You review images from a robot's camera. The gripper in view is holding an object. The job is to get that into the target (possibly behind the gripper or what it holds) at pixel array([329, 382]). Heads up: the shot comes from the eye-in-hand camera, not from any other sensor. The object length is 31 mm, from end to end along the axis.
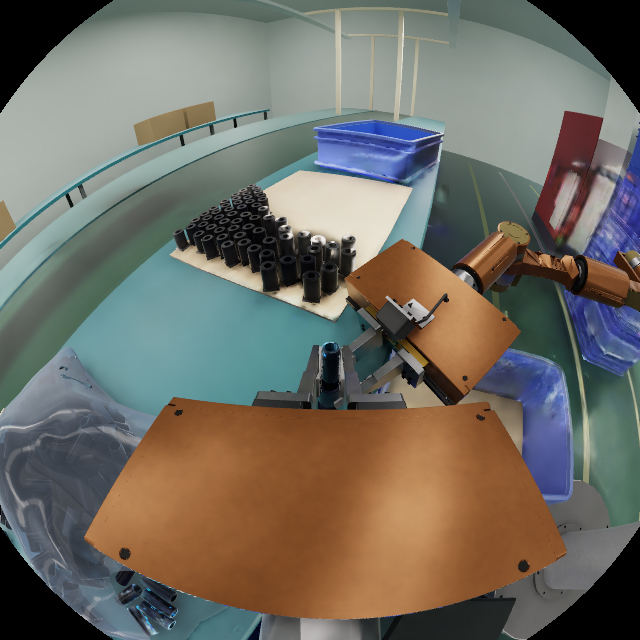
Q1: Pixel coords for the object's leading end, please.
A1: (330, 377)
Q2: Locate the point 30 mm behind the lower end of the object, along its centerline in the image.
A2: (330, 348)
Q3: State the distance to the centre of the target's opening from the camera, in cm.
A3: 21.0 cm
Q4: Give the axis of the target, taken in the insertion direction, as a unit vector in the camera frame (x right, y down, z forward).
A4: [0.02, 0.65, 0.76]
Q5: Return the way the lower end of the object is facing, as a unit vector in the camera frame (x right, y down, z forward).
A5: [0.02, 0.82, 0.57]
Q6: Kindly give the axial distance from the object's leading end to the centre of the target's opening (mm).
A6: 9 mm
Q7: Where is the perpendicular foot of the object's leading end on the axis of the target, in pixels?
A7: (330, 377)
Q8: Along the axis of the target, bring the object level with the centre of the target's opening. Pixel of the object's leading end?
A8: (330, 382)
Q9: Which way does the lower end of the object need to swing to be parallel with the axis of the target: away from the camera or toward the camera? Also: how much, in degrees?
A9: away, 14°
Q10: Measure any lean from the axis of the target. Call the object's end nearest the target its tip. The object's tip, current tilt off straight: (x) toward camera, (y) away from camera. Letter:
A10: x
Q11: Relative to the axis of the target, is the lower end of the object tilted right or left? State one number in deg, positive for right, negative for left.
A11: 1
